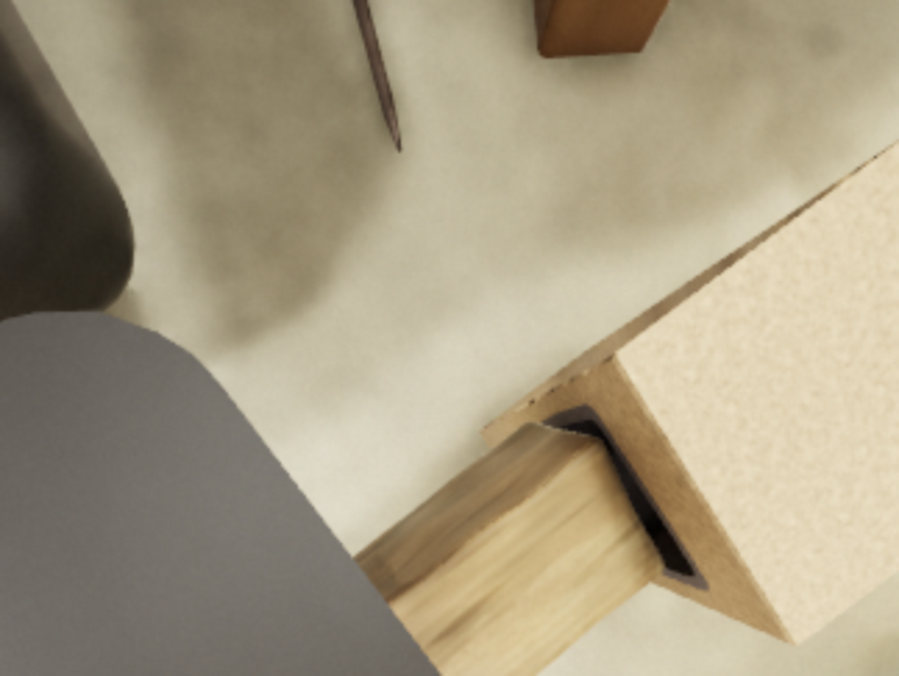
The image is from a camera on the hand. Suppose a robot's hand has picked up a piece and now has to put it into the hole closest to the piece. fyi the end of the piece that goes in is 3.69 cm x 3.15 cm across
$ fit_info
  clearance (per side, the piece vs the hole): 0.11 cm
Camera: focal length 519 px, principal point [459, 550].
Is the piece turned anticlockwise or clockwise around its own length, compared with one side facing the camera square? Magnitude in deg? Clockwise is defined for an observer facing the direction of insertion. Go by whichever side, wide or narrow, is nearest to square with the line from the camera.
32° clockwise
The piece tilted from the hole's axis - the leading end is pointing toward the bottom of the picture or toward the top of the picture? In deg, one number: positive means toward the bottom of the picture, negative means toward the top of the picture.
-2
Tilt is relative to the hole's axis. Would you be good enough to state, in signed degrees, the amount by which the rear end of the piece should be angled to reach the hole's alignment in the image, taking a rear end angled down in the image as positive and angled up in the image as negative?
-2°
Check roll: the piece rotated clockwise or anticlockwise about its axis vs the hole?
clockwise
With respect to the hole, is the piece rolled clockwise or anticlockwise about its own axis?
clockwise
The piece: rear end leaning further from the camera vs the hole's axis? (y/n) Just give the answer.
no
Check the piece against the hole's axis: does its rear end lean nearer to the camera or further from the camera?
nearer
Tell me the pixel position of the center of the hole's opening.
[614, 497]
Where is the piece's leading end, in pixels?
[597, 489]
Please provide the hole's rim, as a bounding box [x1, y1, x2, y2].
[545, 416, 701, 581]
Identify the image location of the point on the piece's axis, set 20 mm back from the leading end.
[527, 545]
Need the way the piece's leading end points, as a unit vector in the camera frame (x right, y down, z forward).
[0.78, -0.62, 0.05]
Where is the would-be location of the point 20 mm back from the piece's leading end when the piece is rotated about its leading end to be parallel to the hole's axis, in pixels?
[525, 543]
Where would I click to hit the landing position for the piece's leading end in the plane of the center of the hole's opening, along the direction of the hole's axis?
[605, 483]
